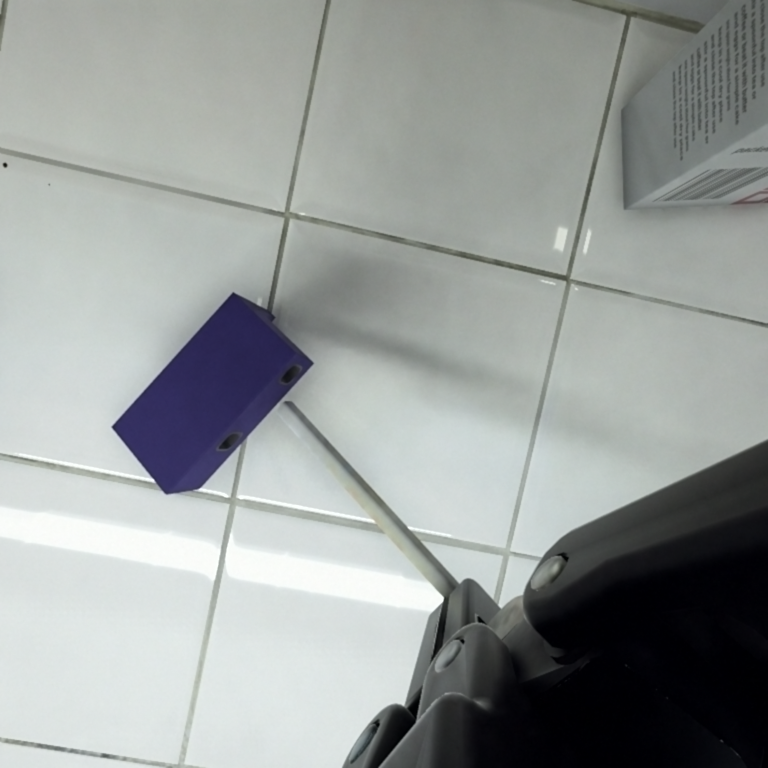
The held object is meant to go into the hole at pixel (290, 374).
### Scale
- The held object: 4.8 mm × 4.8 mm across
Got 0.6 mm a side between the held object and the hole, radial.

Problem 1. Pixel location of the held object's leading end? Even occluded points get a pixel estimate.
(284, 407)

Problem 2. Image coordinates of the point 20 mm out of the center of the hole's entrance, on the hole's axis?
(339, 422)

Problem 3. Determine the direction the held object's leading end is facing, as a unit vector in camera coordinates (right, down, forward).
[-0.69, -0.64, 0.35]

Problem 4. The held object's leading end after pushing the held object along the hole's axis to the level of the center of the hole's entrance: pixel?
(278, 401)

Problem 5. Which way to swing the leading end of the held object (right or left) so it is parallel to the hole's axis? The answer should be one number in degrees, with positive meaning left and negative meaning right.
+1

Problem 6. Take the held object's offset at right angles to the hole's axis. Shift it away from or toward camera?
Toward

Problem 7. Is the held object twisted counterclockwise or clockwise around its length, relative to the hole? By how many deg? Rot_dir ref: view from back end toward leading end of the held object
Hard to tell from this view: probably between 7° counterclockwise and 36° counterclockwise. I'd look again from closer, or from another side.

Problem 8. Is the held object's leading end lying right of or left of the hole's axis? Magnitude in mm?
7.8 mm left

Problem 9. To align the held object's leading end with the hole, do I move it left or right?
Right

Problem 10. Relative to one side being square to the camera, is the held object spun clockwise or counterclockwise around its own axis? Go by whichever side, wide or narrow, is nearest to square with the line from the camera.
Counterclockwise

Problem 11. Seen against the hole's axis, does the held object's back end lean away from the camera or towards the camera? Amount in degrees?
7° towards

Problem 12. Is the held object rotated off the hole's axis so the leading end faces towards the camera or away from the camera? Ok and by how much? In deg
7° away
